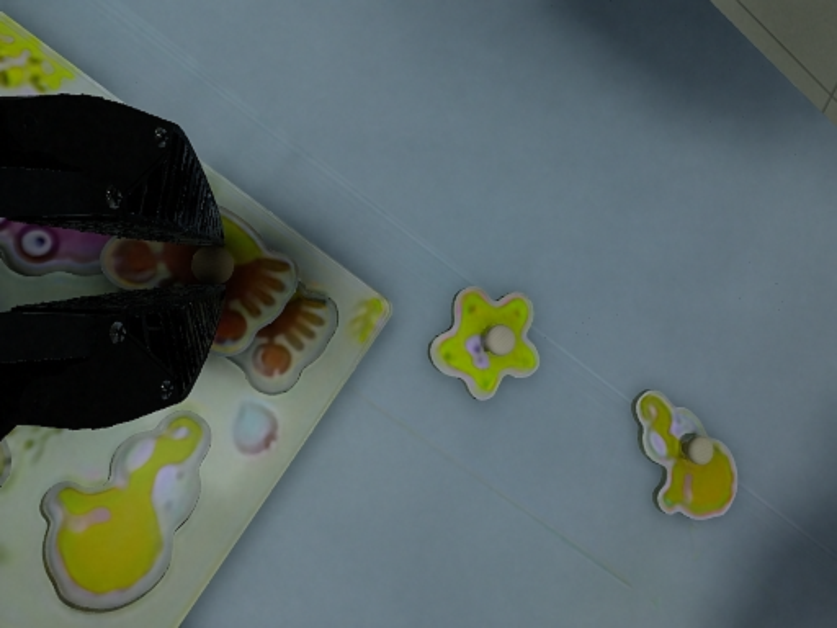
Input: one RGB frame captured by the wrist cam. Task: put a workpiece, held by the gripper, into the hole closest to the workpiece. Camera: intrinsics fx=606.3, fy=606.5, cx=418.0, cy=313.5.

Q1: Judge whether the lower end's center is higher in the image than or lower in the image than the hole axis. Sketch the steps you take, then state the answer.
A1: Lower end at x=204, y=268, hole at x=252, y=312
Gap along the axis ≈ 14.9 mm
Pushed straight in, it lands at x=205, y=274
Its miss has a component of 37.4 px up in the image
Scale that way ≈ 2.68 px/mm
Offset = 37.4 / 2.68 = 14.0 mm
Answer: higher
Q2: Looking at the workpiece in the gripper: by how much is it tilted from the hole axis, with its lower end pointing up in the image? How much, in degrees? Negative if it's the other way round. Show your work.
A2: Lower end at x=204, y=268
10 mm back along its center line: x=205, y=268
If it were straight, that would be at x=203, y=263
The difference has a component of 4.8 px down in the image
At about 3.01 px/mm, that's 4.8 / 3.01 = 1.6 mm
Its top leans asin(1.6 / 10) = 9° that way, so its lower end points up in the image
Answer: 9
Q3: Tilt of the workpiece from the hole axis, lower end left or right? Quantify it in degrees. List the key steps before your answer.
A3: Lower end at x=204, y=268
10 mm back along its center line: x=205, y=268
If it were straight, that would be at x=203, y=263
The difference has a component of 2.3 px right
At about 3.22 px/mm, that's 2.3 / 3.22 = 0.7 mm
Its top leans asin(0.7 / 10) = 4° that way, so its lower end points left
Answer: left, 4°
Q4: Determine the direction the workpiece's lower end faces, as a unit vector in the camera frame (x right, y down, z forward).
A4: [-0.37, -0.09, 0.93]
